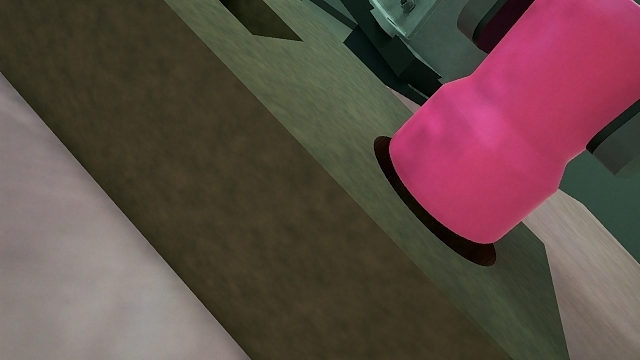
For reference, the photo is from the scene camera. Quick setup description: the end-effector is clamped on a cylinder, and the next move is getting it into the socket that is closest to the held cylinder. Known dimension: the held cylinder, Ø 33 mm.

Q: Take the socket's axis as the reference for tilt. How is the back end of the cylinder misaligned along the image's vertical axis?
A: Tilted up
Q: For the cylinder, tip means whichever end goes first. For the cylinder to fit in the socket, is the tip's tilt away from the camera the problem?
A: Yes
